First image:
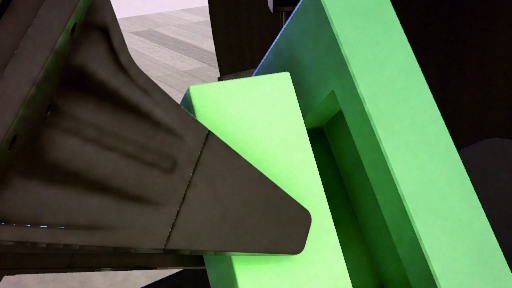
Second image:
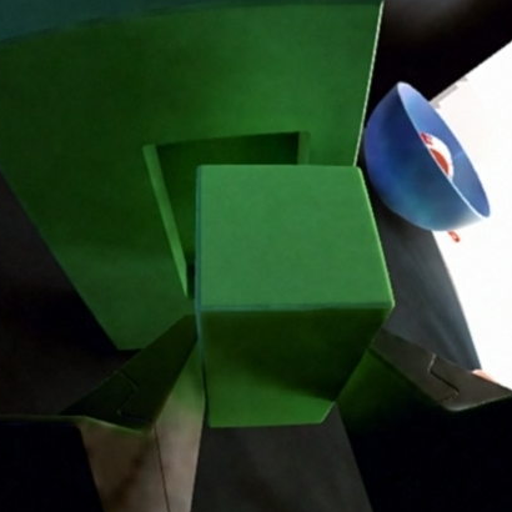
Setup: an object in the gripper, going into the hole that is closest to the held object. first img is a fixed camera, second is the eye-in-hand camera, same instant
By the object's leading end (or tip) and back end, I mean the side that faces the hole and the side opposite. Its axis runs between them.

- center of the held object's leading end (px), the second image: (267, 262)
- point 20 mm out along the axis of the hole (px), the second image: (240, 301)
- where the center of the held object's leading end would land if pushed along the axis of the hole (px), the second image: (261, 207)
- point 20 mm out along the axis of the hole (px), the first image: (288, 228)
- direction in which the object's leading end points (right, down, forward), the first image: [0.92, -0.18, 0.36]
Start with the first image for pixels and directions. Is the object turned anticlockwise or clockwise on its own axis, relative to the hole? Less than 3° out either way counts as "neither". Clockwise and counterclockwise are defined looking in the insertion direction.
clockwise
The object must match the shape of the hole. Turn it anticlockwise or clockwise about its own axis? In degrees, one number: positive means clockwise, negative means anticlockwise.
-5
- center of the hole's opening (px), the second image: (235, 232)
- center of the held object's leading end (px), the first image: (300, 187)
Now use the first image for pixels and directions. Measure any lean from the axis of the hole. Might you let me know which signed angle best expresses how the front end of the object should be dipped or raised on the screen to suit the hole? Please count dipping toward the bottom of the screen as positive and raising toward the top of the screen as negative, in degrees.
-2°
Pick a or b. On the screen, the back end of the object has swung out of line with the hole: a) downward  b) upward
b
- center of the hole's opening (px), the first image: (347, 210)
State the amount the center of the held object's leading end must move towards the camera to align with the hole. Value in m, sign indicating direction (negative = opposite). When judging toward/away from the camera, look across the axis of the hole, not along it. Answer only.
-0.0053
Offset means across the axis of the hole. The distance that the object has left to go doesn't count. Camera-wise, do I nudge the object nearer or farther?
farther
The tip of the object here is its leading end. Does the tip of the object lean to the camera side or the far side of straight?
It leans to the camera side, by 2°.
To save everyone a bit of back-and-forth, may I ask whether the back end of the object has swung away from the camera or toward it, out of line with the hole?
Away
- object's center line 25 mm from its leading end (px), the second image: (276, 367)
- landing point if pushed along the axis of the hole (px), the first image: (346, 175)
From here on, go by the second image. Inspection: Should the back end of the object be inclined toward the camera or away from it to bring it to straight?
The back end should be inclined 2° away from the camera.
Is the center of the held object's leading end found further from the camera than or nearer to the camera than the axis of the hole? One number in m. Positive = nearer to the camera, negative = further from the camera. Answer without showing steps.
0.0091
